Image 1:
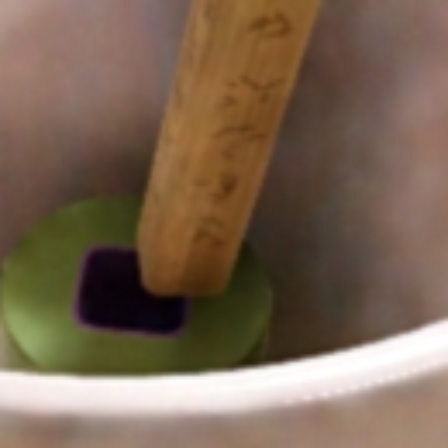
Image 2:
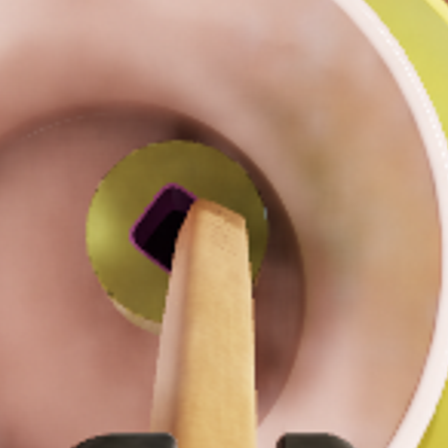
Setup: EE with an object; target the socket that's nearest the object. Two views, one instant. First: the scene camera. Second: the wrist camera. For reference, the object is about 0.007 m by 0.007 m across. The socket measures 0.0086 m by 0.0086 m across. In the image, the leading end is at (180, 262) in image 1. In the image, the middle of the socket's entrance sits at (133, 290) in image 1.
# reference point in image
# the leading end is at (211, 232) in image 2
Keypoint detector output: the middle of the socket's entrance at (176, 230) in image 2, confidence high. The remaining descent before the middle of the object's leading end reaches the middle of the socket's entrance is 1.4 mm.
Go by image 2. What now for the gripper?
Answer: Tilt the object's top 11 deg toward the top of the picture, pivoting on its leading end. Roll it 14 deg clockwise, as seen from its top. Move the object 4 mm to the left. Then guide it straight in.
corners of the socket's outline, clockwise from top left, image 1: (87, 246), (191, 257), (182, 336), (74, 324)
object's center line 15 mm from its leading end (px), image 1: (211, 153)
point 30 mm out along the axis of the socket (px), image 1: (149, 1)
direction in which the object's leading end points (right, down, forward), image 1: [-0.05, 0.55, 0.84]
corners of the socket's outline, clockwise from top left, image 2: (170, 180), (226, 224), (183, 281), (126, 237)
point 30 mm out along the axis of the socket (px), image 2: (172, 205)
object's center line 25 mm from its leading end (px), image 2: (209, 255)
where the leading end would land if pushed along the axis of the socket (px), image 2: (211, 233)
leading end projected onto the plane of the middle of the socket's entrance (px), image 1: (179, 274)

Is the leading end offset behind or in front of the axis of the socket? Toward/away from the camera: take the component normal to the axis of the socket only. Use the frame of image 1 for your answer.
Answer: behind

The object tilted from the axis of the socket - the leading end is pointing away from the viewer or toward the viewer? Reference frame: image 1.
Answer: away

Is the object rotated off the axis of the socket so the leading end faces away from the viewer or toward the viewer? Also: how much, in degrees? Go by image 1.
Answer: 9 deg away
